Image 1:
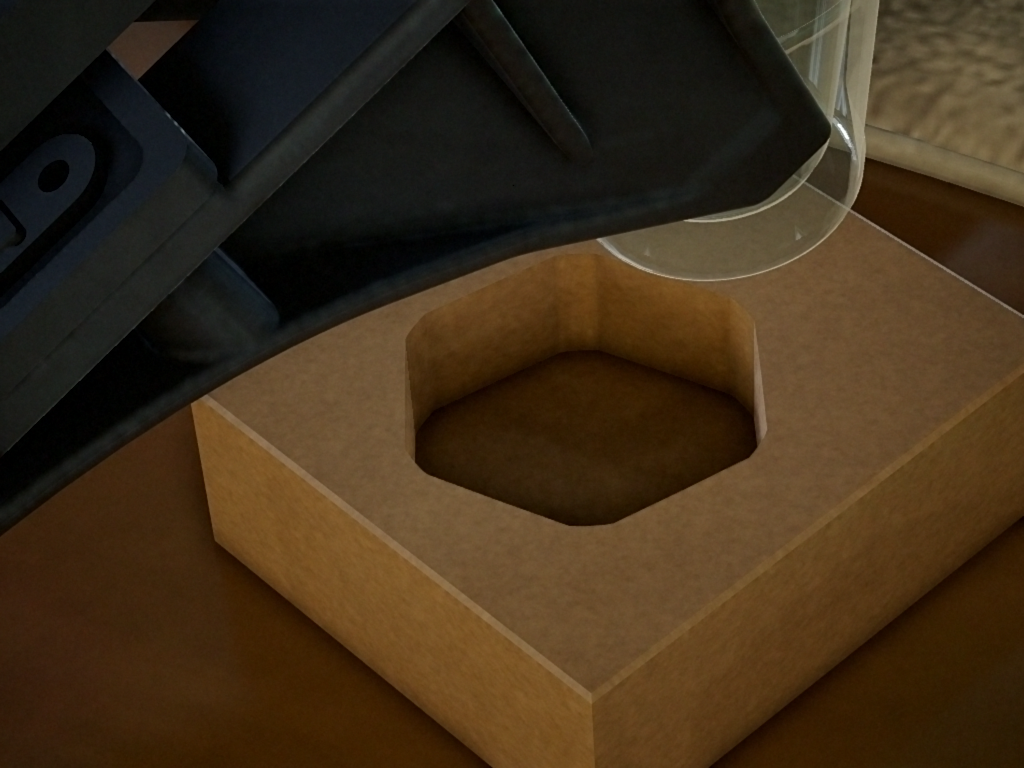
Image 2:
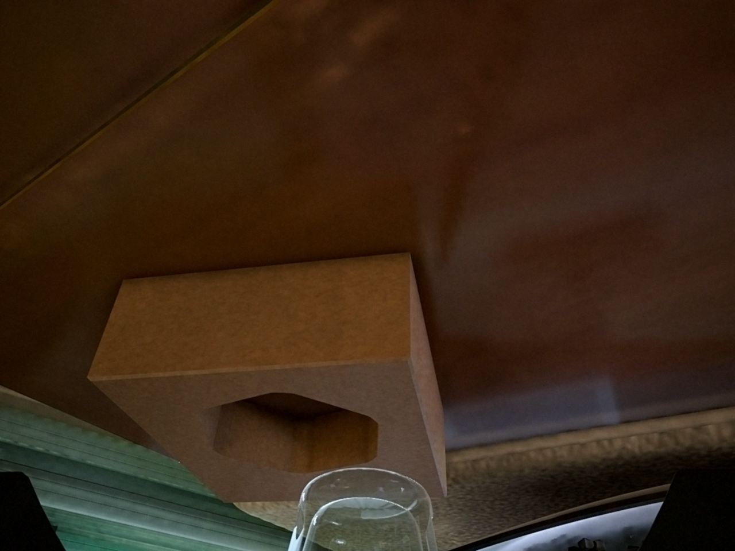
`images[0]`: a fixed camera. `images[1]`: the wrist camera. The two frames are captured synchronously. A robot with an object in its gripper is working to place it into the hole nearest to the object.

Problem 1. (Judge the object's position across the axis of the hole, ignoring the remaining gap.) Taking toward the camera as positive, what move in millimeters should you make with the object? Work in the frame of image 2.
30.7 mm
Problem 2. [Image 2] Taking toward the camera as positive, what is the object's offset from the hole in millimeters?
-30.7 mm
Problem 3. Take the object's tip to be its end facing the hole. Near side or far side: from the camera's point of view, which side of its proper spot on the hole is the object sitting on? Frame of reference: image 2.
Far side
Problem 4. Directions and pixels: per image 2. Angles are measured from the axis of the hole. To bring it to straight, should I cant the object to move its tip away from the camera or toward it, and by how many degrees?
Tip toward the camera, 6°
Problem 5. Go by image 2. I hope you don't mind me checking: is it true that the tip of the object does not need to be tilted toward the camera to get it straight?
No
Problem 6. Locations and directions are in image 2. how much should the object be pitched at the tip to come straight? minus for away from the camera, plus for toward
+6°
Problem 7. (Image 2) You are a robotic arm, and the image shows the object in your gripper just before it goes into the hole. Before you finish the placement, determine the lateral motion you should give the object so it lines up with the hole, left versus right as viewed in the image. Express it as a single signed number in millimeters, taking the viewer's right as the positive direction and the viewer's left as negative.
-20.5 mm
